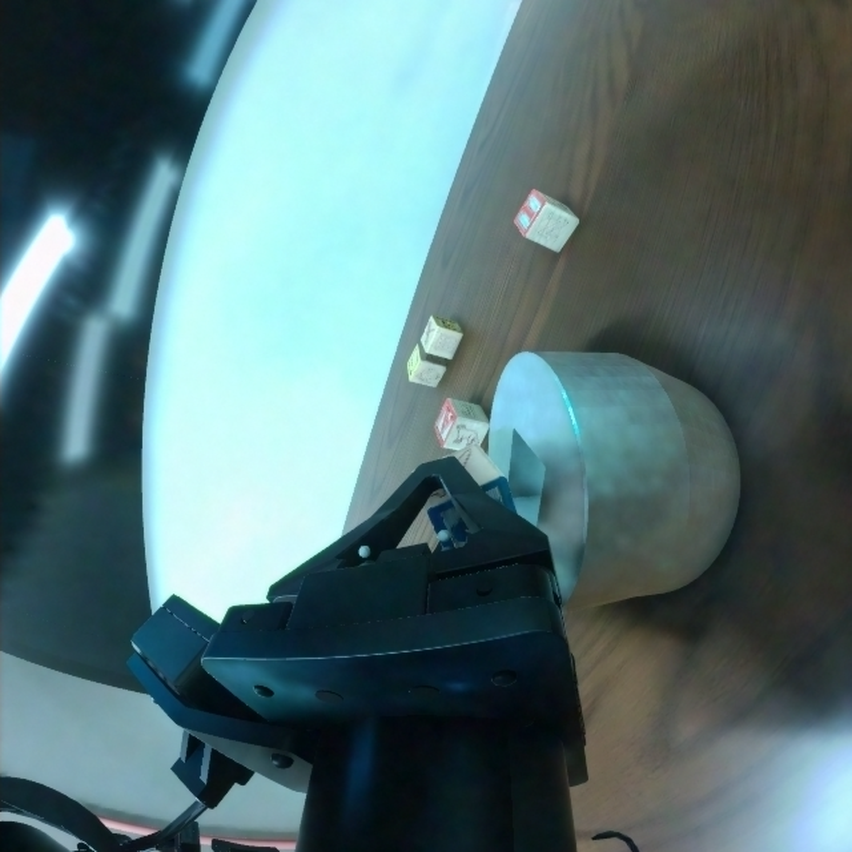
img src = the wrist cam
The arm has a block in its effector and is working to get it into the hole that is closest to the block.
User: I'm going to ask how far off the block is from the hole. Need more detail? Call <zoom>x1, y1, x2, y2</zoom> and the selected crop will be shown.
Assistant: <zoom>380, 410, 590, 620</zoom>
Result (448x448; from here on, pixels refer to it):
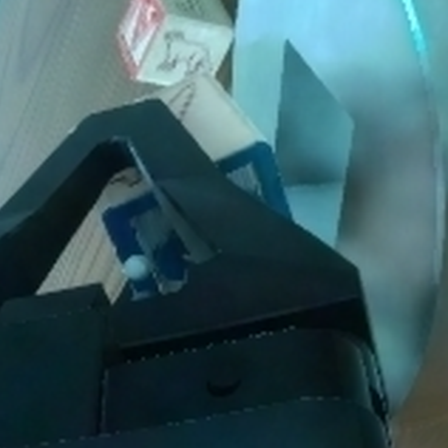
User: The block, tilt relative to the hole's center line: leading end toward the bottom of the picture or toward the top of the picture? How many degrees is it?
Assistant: Up, 19.6°
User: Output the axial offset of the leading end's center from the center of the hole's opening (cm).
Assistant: 0.95 cm
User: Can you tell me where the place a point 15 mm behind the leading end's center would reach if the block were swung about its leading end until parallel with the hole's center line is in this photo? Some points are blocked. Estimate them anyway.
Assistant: (178, 172)
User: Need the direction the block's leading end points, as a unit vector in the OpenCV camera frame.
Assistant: [0.92, -0.39, 0.07]
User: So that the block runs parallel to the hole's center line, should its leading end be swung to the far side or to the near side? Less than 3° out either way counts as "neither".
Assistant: Far side
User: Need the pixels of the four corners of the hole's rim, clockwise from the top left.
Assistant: (285, 36), (354, 122), (326, 292), (269, 189)
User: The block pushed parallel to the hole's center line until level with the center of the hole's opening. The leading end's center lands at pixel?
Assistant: (307, 161)
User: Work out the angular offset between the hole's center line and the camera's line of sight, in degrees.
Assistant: 70.2°
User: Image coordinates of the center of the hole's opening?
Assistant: (306, 160)
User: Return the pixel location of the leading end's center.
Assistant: (258, 166)
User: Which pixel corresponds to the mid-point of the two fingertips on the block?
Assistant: (149, 191)
